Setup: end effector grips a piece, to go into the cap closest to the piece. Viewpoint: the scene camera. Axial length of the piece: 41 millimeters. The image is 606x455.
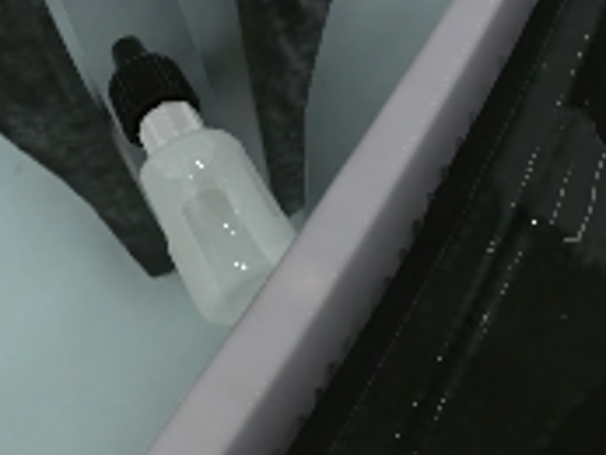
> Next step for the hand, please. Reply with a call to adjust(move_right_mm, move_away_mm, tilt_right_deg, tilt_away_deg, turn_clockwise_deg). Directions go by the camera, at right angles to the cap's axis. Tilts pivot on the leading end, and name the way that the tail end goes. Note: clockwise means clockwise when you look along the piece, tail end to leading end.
adjust(-0.4, -0.4, 1, -1, 0)
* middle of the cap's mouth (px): (164, 121)
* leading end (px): (168, 124)
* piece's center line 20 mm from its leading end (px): (208, 201)

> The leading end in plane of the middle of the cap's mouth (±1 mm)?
yes
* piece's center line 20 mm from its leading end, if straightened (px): (210, 199)
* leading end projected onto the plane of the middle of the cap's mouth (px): (166, 122)
